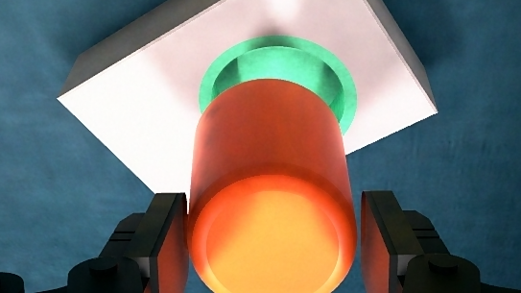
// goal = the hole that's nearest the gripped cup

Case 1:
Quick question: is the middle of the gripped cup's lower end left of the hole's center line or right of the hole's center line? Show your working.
Leading end at (268, 148), hole at (277, 103)
Gap along the axis ≈ 28.3 mm
Pushed straight in, it lands at (270, 94)
Its miss has a component of 7.4 px left
Scale that way ≈ 2.91 px/mm
Offset = 7.4 / 2.91 = 2.5 mm
So: left
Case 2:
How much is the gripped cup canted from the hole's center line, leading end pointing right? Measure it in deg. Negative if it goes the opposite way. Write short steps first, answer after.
Leading end at (268, 148)
50 mm back along its center line: (266, 240)
If it were straight, that would be at (262, 282)
The difference has a component of 3.0 px right
At about 4.2 px/mm, that's 3.0 / 4.2 = 0.7 mm
Its tail end leans asin(0.7 / 50) = 1° that way, so its leading end points left
So: -1
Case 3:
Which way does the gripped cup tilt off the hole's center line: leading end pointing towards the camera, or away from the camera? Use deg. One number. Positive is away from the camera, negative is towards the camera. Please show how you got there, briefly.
Leading end at (268, 148)
50 mm back along its center line: (266, 240)
If it were straight, that would be at (262, 282)
The difference has a component of 36.5 px towards the camera
At about 2.79 px/mm, that's 36.5 / 2.79 = 13.1 mm
Its tail end leans asin(13.1 / 50) = 15° that way, so its leading end points away from the camera
So: 15
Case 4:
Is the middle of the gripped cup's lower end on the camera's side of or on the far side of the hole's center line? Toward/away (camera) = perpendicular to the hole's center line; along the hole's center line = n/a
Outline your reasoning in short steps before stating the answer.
Leading end at (268, 148), hole at (277, 103)
Gap along the axis ≈ 28.3 mm
Pushed straight in, it lands at (270, 94)
Its miss has a component of 9.2 px towards the camera
Scale that way ≈ 2.35 px/mm
Offset = 9.2 / 2.35 = 3.9 mm
So: camera's side
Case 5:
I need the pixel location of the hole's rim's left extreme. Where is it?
(210, 101)
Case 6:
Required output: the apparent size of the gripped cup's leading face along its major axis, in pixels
149 px
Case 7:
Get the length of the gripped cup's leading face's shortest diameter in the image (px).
135 px
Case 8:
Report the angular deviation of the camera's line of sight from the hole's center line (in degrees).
37 degrees
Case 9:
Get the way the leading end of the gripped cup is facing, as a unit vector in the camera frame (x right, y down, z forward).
[0.01, -0.34, 0.94]
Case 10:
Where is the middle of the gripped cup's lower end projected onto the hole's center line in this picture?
(276, 158)
